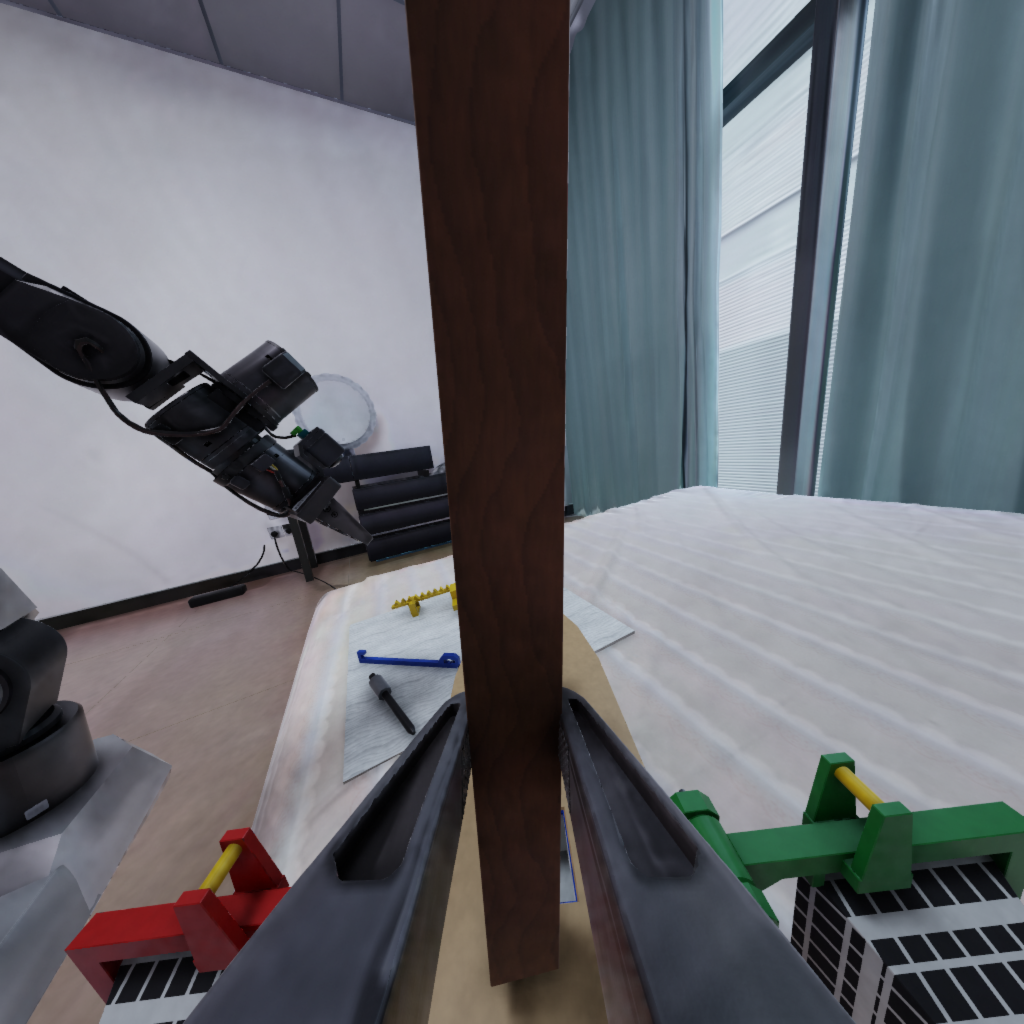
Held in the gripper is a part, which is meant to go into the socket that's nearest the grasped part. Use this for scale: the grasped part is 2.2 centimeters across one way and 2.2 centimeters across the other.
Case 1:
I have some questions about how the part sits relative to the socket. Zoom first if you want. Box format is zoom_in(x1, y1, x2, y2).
zoom_in(280, 654, 650, 1024)
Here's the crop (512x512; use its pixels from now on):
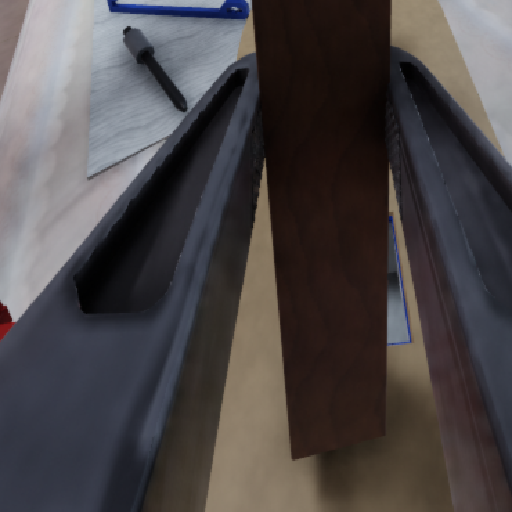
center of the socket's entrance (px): [363, 274]
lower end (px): [331, 378]
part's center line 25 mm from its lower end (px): [329, 312]
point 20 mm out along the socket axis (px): [356, 228]
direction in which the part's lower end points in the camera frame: [0.03, 0.97, 0.26]
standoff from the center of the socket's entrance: 11.9 mm
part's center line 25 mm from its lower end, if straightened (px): [318, 309]
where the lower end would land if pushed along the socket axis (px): [337, 408]
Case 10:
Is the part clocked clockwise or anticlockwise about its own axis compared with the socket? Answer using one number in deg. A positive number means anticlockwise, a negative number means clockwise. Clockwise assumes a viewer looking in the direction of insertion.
7
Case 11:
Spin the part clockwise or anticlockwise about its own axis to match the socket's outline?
clockwise
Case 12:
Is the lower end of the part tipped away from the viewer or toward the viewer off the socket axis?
away
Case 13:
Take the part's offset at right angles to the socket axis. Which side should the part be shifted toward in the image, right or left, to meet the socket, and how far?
Right, 13.7 mm
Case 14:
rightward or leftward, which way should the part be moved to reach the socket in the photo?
rightward
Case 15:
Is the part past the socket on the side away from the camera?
No
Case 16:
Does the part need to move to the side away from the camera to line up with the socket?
Yes
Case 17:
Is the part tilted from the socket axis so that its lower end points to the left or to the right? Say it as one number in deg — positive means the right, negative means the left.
-5
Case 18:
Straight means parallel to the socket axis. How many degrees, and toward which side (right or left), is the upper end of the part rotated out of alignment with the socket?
5° to the right
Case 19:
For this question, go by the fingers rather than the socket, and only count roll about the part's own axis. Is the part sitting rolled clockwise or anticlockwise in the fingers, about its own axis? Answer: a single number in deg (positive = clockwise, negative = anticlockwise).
-8
